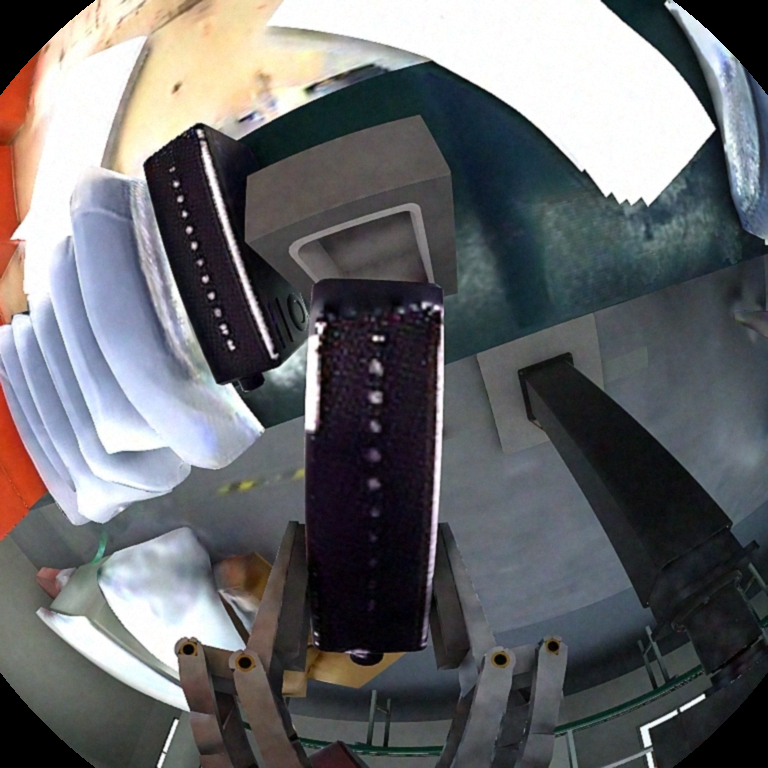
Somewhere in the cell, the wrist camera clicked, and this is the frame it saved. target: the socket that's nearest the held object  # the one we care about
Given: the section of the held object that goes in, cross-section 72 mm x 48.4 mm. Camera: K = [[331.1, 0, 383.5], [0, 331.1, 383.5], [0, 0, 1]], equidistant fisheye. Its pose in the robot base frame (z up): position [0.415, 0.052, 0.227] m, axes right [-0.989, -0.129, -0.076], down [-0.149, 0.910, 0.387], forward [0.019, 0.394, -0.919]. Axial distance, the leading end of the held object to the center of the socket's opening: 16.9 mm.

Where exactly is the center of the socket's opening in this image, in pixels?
(374, 271)
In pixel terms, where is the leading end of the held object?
(374, 306)
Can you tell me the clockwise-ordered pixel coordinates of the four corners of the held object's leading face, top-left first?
(311, 276), (443, 282), (413, 326), (329, 323)
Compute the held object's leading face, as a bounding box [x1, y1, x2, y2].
[311, 276, 443, 326]
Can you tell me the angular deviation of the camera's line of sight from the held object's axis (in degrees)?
73
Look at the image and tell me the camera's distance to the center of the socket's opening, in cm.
15.8 cm
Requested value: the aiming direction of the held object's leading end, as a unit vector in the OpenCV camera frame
[0.03, -1.00, 0.06]
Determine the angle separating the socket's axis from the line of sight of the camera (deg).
58
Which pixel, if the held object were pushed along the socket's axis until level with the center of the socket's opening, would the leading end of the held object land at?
(367, 275)
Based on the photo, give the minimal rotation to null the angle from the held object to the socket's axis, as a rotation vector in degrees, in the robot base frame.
[9, -5, 12]
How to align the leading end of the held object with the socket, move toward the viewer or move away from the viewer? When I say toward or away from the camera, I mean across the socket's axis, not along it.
toward
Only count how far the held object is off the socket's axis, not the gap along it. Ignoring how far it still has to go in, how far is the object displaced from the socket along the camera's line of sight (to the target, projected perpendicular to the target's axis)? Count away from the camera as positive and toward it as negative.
+2.1 mm
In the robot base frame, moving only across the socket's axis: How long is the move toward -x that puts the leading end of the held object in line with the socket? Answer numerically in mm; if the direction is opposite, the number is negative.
+3.0
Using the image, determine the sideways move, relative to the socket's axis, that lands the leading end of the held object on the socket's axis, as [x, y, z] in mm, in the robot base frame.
[-3.0, -2.3, 1.3]
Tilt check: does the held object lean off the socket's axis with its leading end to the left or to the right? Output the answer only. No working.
right
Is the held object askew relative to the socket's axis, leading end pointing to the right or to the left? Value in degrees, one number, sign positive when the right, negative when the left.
+14
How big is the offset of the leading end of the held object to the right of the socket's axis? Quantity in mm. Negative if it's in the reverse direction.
-3.5
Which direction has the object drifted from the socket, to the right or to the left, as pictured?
It has drifted to the left.
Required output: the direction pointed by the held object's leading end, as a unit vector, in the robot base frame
[0.12, -0.89, -0.44]
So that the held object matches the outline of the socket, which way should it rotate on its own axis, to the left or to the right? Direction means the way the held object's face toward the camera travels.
left
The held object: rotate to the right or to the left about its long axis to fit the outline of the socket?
left
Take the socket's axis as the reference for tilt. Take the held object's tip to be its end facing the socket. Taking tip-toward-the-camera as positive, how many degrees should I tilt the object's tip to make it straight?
-9 degrees
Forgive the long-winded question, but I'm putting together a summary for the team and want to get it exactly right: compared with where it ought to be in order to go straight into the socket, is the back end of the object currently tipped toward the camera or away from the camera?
Away
